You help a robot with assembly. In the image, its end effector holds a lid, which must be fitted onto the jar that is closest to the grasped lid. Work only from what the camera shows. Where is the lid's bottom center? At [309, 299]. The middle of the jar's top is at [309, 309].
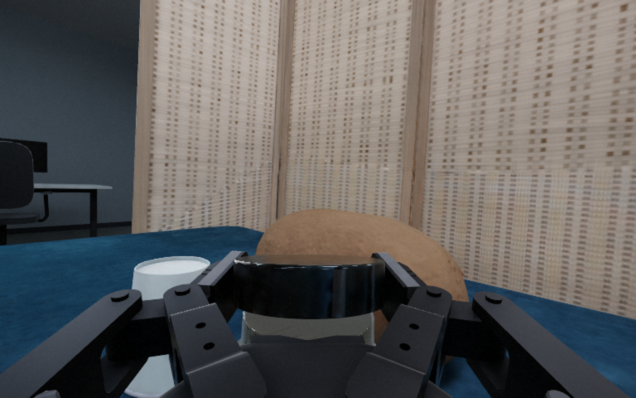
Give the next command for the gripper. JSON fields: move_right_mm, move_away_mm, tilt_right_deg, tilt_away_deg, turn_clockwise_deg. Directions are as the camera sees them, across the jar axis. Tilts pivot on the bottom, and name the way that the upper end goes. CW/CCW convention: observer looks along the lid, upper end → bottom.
{"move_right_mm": 0.1, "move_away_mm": 3.3, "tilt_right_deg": 1, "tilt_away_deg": -10, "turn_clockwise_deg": 0}
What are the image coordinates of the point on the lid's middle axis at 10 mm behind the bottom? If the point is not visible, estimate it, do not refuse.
[309, 275]
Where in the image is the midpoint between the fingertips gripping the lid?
[309, 268]
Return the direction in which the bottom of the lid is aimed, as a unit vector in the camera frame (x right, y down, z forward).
[-0.01, 0.99, -0.12]
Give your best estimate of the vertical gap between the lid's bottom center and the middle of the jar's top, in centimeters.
0.60
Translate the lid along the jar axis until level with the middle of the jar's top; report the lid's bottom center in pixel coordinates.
[308, 312]
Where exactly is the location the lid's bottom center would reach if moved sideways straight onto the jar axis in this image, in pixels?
[309, 296]
